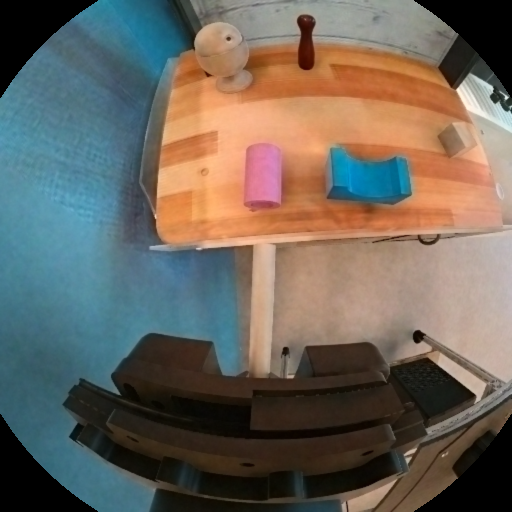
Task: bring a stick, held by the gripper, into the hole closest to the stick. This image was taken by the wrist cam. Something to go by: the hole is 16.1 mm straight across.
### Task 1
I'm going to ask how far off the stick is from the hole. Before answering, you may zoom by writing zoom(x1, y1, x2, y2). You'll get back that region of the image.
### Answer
zoom(170, 150, 340, 320)
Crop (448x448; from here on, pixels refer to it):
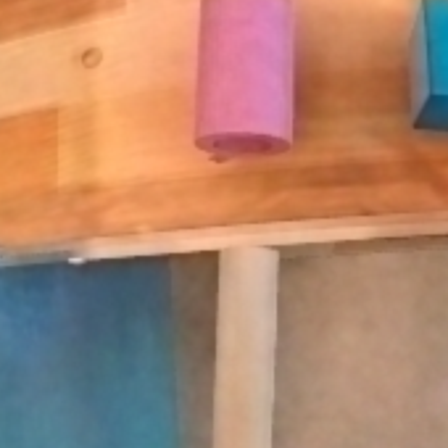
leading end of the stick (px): (249, 250)
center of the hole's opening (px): (242, 145)
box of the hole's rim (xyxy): [212, 137, 273, 152]
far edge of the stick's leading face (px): (248, 254)
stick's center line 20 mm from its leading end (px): (246, 327)
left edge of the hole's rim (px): (212, 144)
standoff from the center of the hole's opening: 27.6 mm
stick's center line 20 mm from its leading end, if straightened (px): (246, 327)
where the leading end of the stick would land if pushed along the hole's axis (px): (252, 146)
